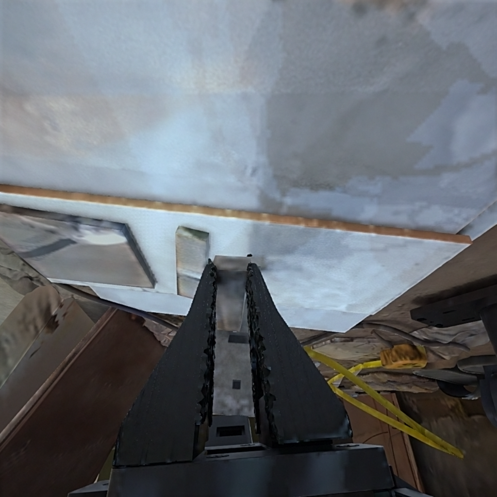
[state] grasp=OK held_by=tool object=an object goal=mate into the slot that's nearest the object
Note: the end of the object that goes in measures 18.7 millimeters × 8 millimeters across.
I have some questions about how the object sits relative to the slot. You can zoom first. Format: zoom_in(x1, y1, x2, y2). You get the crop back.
zoom_in(180, 270, 280, 370)
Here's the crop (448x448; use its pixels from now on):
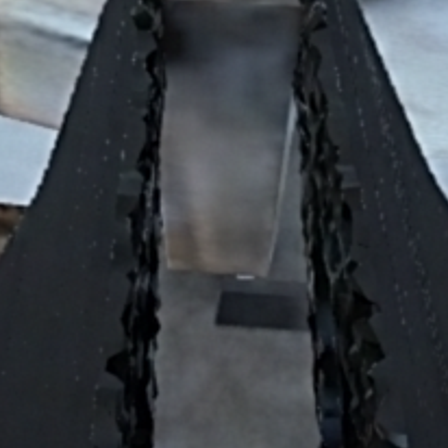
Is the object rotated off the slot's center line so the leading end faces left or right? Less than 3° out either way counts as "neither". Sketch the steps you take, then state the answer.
Leading end at [222, 252]
50 mm back along its center line: [224, 154]
If it were straight, that would be at [227, 151]
The difference has a component of 3.2 px left
At about 6.91 px/mm, that's 3.2 / 6.91 = 0.5 mm
Its rear end leans asin(0.5 / 50) = 1° that way, so its leading end points right
=> neither
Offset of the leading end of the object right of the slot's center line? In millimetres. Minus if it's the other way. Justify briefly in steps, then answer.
Leading end at [222, 252], slot at [267, 303]
Gap along the axis ≈ 4.7 mm
Pushed straight in, it lands at [222, 260]
Its miss has a component of 50.2 px left
Scale that way ≈ 5.5 px/mm
Offset = 50.2 / 5.5 = 9.1 mm
=> -9.1
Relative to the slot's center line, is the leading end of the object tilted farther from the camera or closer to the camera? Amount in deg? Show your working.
If it were straight, the object would be seen about 16° from end-on
It's seen about 16° from end-on
Its rear end leans 16 - 16 = 0°
=> 0°
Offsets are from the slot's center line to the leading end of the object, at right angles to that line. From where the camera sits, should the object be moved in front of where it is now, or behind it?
in front
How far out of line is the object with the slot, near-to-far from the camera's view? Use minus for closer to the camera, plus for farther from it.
+6.9 mm
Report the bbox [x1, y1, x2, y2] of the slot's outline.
[212, 276, 322, 332]
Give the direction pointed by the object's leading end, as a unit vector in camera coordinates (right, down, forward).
[-0.06, 0.53, 0.85]
